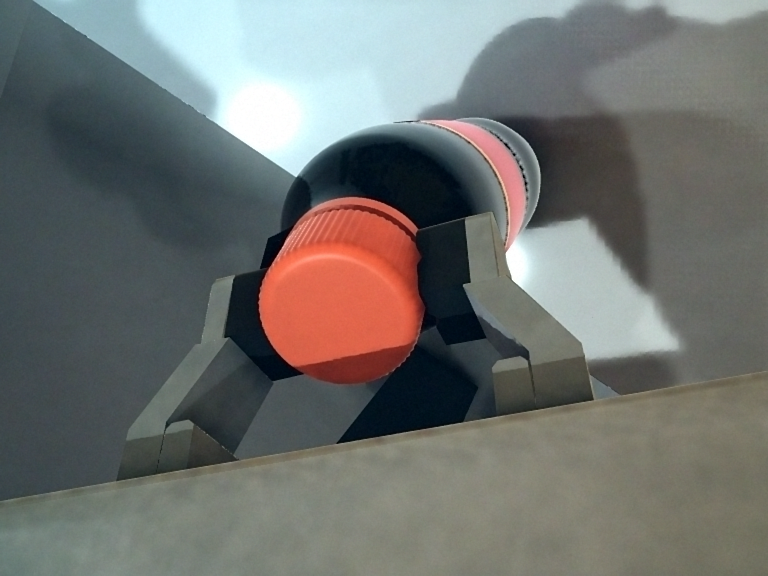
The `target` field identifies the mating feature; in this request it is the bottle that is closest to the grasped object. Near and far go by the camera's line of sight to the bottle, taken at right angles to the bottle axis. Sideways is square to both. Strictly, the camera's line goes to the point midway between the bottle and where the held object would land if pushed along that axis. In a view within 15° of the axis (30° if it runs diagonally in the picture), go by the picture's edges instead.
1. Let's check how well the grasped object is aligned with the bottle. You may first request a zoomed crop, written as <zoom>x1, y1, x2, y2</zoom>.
<zoom>240, 60, 650, 470</zoom>
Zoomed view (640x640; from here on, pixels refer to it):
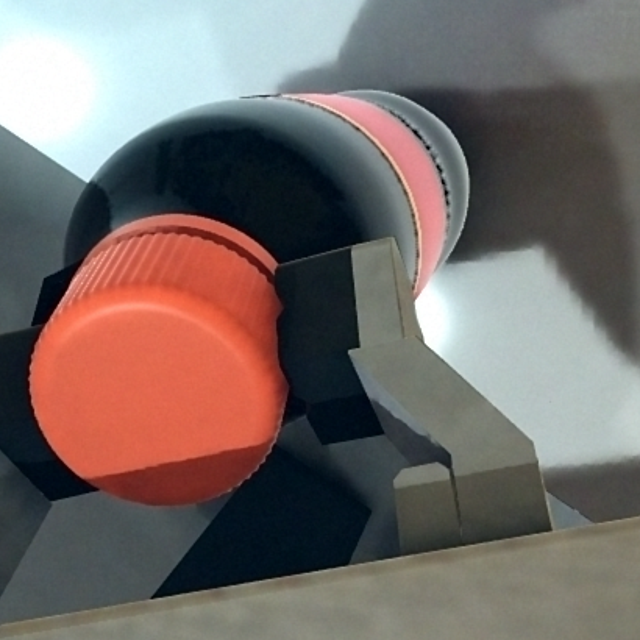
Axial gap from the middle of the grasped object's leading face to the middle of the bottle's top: 5 mm
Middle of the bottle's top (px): (109,341)
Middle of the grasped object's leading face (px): (184,324)
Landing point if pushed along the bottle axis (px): (196,316)

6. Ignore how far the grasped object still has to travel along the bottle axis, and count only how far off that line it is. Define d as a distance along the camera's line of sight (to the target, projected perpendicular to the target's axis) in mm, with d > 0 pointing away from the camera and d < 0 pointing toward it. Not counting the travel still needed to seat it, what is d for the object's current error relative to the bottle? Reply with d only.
-13
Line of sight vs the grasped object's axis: 28 degrees
